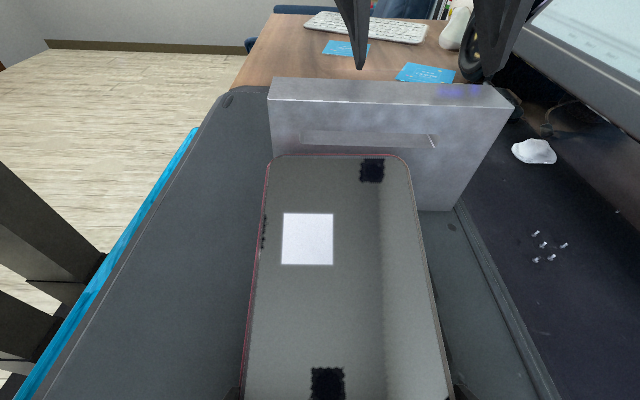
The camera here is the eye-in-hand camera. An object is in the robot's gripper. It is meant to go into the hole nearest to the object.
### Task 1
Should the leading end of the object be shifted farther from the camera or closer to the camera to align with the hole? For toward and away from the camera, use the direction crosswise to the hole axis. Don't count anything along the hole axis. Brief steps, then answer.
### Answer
Leading end at [337, 156], hole at [369, 139]
Gap along the axis ≈ 5.8 mm
Pushed straight in, it lands at [336, 150]
Its miss has a component of 4.3 px farther from the camera
Scale that way ≈ 1.43 px/mm
Offset = 4.3 / 1.43 = 3.0 mm
Answer: closer
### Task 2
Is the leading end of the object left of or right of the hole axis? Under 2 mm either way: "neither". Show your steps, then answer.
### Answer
Leading end at [337, 156], hole at [369, 139]
Gap along the axis ≈ 5.8 mm
Pushed straight in, it lands at [336, 150]
Its miss has a component of 34.4 px left
Scale that way ≈ 1.75 px/mm
Offset = 34.4 / 1.75 = 19.7 mm
Answer: left
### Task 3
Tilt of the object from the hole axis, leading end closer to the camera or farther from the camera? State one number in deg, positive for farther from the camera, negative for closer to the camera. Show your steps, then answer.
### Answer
If it were straight, the object would be seen about 37° from end-on
It's seen about 52° from end-on
Its back end leans 52 - 37 = 15° farther from the camera, so its leading end points closer to the camera
Answer: -15
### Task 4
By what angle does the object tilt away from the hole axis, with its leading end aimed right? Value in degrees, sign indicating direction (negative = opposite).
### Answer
+2
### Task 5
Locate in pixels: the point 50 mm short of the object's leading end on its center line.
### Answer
[342, 239]
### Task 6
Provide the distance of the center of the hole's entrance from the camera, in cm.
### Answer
15.4 cm
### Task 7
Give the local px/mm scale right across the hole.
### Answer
1.8
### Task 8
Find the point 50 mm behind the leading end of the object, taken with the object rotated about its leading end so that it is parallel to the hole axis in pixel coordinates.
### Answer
[342, 225]
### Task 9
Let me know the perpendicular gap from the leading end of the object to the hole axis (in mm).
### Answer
19.9 mm
